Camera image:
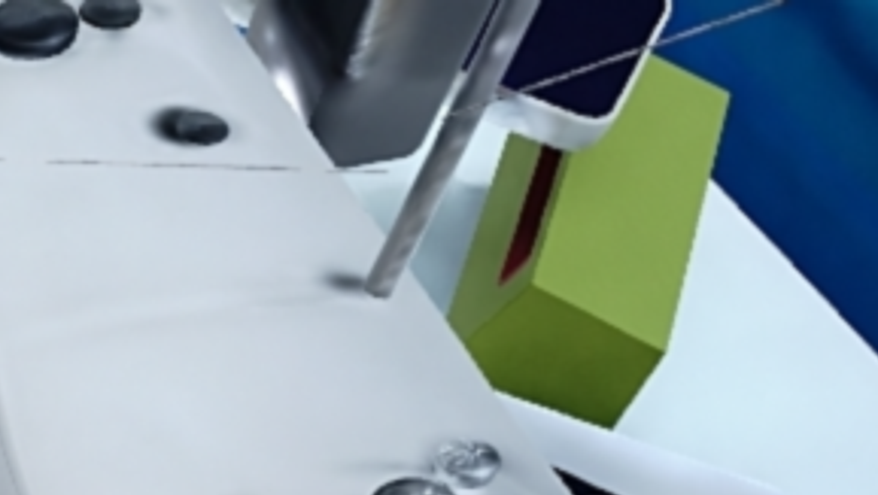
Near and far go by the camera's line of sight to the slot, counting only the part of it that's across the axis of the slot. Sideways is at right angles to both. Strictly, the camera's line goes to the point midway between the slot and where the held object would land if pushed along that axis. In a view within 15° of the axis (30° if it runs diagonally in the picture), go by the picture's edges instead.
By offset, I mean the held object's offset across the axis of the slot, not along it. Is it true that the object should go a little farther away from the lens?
Yes

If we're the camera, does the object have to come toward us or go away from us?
away from us

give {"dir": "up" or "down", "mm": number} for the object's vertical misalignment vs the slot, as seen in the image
{"dir": "up", "mm": 34.8}

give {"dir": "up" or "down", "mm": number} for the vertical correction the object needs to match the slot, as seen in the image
{"dir": "down", "mm": 34.8}

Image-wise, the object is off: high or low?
High

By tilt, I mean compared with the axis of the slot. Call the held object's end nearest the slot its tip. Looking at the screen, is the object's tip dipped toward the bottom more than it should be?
No

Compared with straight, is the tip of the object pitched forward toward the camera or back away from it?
The tip is pitched forward toward the camera.
